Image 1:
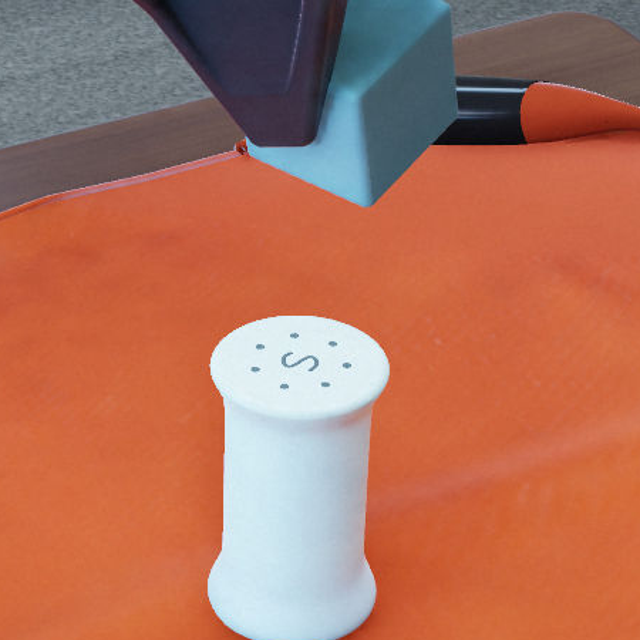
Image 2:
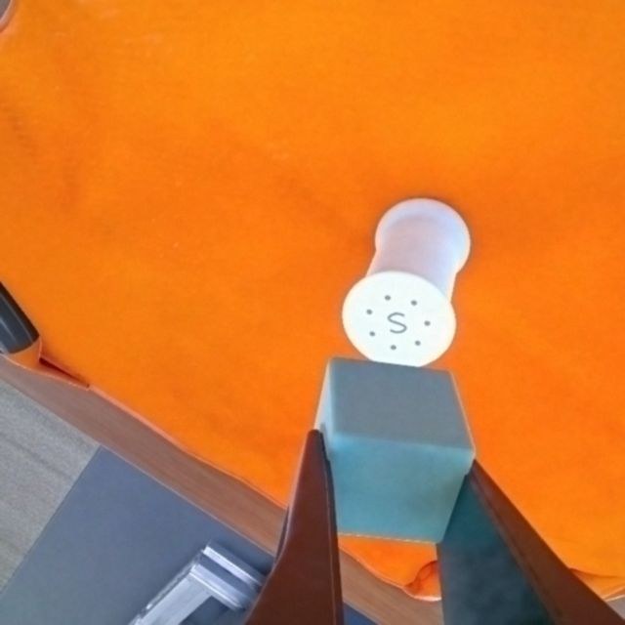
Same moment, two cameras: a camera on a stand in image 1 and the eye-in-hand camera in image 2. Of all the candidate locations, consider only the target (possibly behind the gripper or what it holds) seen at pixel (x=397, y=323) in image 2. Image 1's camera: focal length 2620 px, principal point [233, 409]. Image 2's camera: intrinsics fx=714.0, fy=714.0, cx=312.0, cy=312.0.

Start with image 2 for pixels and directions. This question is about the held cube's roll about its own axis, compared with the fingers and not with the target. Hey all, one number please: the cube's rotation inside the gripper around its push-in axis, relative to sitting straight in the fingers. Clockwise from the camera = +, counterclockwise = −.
2°

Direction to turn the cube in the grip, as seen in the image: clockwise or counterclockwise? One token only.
counterclockwise

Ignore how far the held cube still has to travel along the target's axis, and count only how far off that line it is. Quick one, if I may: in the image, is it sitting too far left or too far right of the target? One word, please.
right

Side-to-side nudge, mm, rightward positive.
-1 mm

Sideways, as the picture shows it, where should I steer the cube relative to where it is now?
Further left

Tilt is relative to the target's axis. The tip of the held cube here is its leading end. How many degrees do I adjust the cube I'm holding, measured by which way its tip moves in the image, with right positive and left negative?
15°

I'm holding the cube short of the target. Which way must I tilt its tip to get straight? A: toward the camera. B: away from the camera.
A

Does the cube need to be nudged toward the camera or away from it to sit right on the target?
Away from it
